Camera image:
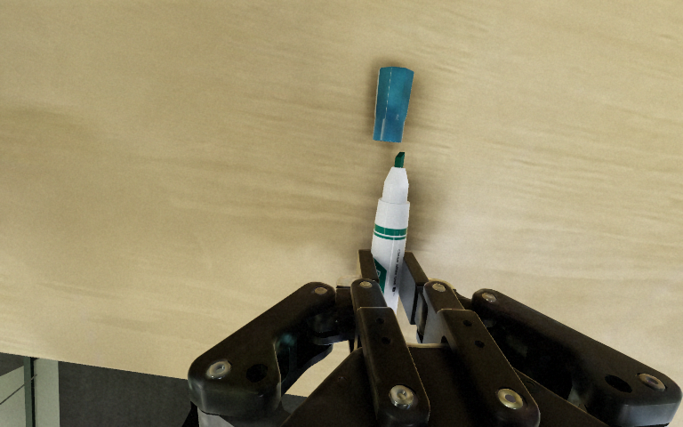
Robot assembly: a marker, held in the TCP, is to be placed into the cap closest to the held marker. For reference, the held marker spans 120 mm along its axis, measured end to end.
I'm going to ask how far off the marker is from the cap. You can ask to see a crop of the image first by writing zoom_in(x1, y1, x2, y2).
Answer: zoom_in(350, 90, 460, 200)
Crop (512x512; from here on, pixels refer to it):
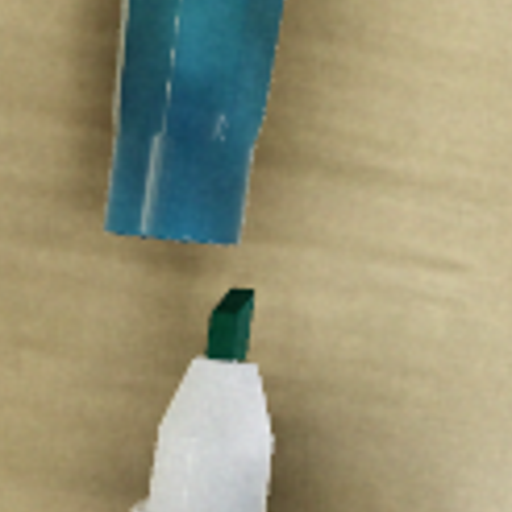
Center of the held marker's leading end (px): (238, 288)
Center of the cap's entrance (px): (171, 239)
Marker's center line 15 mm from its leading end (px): (219, 428)
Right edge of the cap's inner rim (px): (232, 246)
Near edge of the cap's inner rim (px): (169, 239)
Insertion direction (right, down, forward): [0.10, -0.97, -0.23]
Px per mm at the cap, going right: 9.4
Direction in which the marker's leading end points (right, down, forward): [0.09, -0.97, -0.25]
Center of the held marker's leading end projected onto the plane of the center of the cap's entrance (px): (244, 246)
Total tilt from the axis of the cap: 1°
